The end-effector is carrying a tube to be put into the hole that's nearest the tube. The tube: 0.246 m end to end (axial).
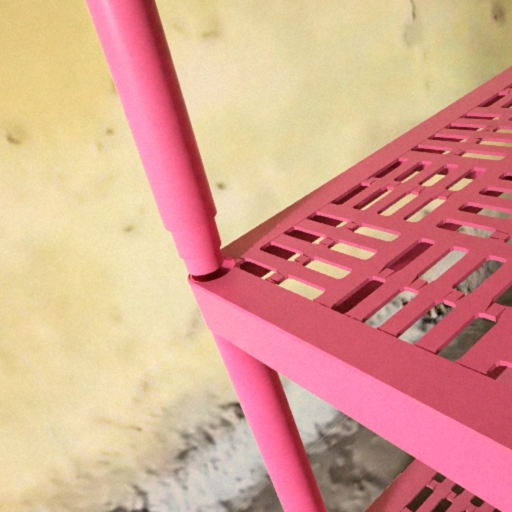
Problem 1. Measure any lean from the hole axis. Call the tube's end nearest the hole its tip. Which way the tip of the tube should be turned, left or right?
It should be turned to the right.

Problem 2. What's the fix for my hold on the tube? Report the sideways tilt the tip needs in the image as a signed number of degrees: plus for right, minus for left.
3°

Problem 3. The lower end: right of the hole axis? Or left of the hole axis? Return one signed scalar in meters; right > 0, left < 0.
-0.0028

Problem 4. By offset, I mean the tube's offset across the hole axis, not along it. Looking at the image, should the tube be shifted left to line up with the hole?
No
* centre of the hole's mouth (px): (213, 269)
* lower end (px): (205, 264)
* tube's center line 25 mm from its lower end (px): (190, 217)
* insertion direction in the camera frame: [0.28, 0.84, 0.47]
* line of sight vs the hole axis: 62°
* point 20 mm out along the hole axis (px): (199, 232)
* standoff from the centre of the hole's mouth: 0.0037 m
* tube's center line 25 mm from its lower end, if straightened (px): (187, 218)
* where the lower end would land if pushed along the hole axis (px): (207, 271)
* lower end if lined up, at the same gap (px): (210, 262)
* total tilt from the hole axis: 3°
